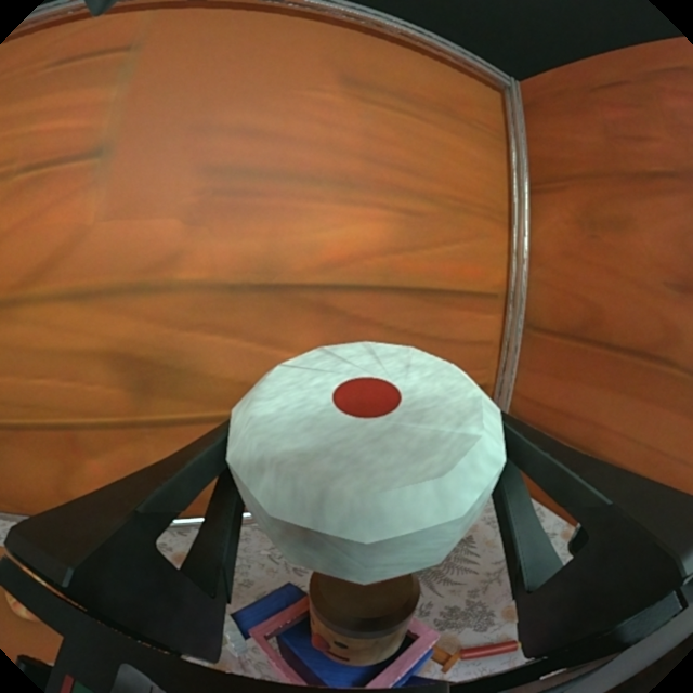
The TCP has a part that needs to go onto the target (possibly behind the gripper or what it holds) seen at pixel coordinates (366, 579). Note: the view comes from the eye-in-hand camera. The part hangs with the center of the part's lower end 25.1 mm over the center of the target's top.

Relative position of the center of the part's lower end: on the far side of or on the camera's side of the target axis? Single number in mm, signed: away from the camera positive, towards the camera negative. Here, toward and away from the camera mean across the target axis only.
12

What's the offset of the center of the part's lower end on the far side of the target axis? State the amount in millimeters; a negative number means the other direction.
12
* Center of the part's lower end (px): (364, 518)

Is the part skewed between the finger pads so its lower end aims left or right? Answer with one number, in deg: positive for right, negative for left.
-1
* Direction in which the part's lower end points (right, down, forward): [0.03, 0.89, 0.46]
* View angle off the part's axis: 31°
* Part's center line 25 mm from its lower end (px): (365, 480)
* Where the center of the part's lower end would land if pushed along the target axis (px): (359, 558)
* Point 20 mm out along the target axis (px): (370, 550)

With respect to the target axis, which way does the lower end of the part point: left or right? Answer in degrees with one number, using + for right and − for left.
2

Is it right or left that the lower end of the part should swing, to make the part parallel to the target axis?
Left

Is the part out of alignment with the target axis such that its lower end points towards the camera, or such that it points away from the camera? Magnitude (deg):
16° away
